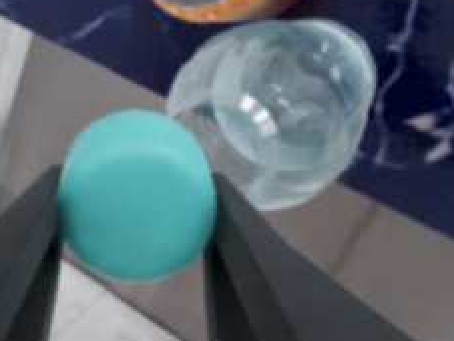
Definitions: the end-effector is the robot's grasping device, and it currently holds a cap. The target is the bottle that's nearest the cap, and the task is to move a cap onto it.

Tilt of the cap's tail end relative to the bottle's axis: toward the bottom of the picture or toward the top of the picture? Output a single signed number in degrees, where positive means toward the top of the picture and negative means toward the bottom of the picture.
-7
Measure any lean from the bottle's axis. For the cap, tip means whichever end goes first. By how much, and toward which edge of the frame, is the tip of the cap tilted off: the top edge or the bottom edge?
7° toward the top edge
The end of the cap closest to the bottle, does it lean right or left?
It leans left.
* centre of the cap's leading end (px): (135, 179)
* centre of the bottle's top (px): (218, 147)
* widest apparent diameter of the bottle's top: 123 px
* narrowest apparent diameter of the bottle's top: 112 px
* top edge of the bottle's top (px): (220, 87)
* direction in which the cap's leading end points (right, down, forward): [0.02, -0.28, 0.96]
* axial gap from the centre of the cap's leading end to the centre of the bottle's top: 0.0346 m
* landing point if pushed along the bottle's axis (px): (190, 144)
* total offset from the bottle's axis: 0.0079 m
